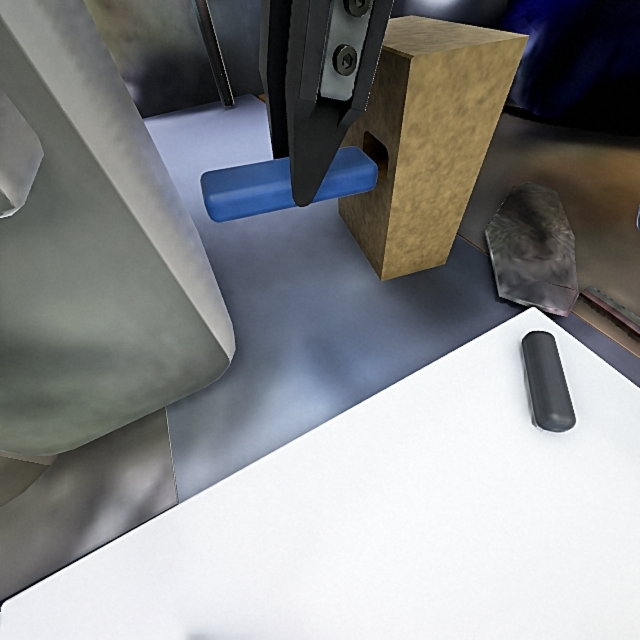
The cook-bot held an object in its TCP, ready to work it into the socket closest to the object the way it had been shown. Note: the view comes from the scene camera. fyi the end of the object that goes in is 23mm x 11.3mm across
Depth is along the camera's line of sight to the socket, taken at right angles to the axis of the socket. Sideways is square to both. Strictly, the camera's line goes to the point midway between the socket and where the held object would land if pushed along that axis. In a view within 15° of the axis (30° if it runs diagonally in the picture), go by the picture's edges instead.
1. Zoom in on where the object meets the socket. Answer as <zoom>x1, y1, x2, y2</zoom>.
<zoom>140, 0, 460, 320</zoom>
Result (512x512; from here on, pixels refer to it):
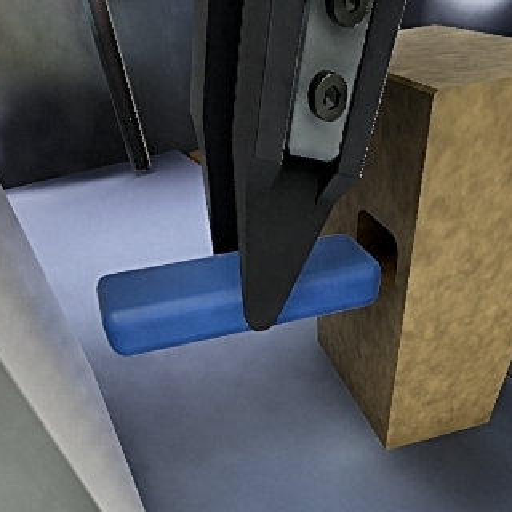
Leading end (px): (365, 266)
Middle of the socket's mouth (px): (375, 250)
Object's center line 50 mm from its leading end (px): (178, 302)
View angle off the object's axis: 63 deg
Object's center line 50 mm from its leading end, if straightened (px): (179, 308)
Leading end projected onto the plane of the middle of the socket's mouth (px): (370, 265)
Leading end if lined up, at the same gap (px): (369, 251)
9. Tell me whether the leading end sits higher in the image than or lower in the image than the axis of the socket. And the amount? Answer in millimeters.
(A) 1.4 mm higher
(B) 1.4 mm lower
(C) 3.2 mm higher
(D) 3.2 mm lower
D
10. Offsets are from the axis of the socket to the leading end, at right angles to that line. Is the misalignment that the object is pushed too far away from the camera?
Yes
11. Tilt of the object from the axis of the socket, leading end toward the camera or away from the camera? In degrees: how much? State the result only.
Away, 5 deg
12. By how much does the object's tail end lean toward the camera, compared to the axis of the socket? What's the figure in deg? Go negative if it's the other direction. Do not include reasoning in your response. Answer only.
5
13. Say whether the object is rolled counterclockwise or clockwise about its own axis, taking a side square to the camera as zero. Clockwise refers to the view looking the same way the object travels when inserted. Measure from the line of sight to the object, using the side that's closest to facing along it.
Clockwise
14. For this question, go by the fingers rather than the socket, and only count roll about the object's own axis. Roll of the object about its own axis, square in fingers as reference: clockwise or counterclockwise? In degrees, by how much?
Clockwise, 1 deg
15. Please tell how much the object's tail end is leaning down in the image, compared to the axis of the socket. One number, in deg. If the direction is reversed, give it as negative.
-1
